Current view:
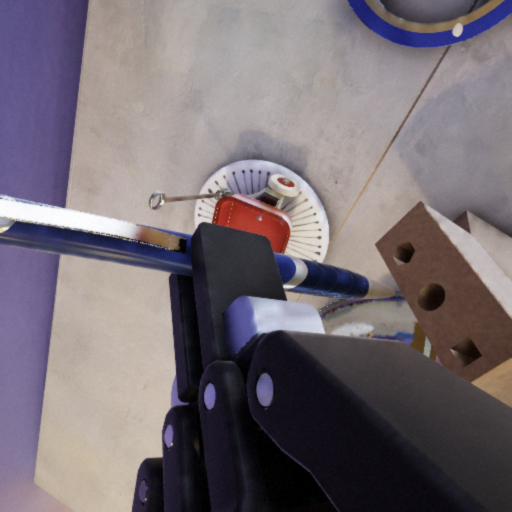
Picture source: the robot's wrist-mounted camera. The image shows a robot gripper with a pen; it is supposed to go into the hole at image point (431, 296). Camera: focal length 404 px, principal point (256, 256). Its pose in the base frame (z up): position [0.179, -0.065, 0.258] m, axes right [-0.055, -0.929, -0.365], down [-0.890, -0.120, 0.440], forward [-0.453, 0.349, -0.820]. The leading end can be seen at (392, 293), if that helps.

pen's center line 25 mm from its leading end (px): (338, 283)
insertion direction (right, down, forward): [0.81, 0.34, 0.48]
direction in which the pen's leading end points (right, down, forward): [0.86, 0.17, 0.48]
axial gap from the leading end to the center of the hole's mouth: 33.1 mm
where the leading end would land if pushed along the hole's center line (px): (446, 318)
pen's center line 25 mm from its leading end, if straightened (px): (342, 270)
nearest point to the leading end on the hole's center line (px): (378, 271)
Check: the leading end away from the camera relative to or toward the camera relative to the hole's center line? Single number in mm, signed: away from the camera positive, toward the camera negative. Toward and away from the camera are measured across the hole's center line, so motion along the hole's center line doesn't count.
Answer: -10.7
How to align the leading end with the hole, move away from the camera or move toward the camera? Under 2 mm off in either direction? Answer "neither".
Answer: away
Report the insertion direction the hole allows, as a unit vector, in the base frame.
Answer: [-0.57, -0.63, -0.54]
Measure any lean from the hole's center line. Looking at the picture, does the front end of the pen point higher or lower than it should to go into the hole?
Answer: higher
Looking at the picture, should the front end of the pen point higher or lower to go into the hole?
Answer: lower
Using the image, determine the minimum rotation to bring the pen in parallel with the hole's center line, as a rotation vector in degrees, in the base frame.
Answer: [-3, 8, -6]
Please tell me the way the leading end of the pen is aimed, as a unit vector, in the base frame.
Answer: [-0.42, -0.65, -0.63]
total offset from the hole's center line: 11.9 mm
